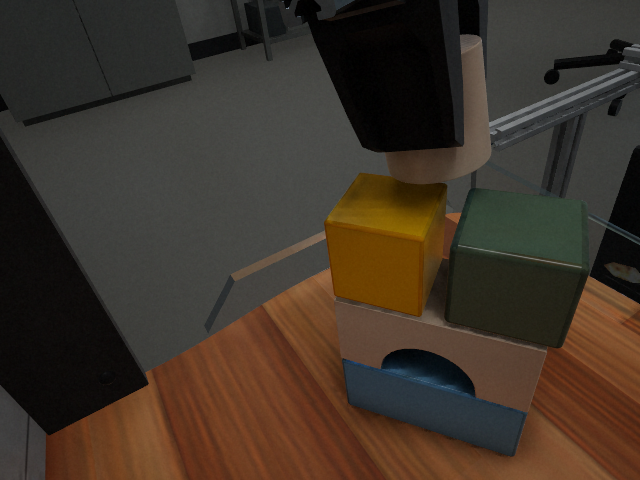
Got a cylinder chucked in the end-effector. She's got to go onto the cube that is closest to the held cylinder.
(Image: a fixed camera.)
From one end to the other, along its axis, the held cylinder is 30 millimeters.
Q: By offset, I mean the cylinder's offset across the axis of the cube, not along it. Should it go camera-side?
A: Yes.
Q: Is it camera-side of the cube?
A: No.
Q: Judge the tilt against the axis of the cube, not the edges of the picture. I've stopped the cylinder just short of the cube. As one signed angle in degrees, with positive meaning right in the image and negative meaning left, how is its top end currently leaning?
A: -10°
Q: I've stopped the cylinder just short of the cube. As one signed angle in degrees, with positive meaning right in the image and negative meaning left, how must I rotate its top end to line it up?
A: 10°
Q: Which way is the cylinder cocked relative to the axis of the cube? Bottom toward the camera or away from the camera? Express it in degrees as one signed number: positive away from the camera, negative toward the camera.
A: -4
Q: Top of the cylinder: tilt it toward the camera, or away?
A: Toward
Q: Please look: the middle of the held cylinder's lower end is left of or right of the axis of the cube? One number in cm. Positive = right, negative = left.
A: +1.40
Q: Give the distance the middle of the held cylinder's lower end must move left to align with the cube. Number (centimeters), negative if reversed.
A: +1.40
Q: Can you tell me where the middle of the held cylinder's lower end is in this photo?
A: (438, 160)
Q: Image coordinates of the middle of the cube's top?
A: (387, 200)
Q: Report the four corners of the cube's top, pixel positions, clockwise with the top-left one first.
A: (359, 170), (448, 181), (423, 238), (321, 220)
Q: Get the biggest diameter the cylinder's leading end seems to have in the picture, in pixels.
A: 104 px
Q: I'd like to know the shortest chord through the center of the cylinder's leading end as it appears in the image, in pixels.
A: 42 px
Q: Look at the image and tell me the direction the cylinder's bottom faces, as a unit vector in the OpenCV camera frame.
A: [0.28, 0.81, 0.51]
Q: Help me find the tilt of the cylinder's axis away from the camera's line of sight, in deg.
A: 65 degrees
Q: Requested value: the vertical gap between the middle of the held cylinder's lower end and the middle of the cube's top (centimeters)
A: 0.64 cm
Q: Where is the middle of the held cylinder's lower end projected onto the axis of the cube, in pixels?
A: (386, 181)
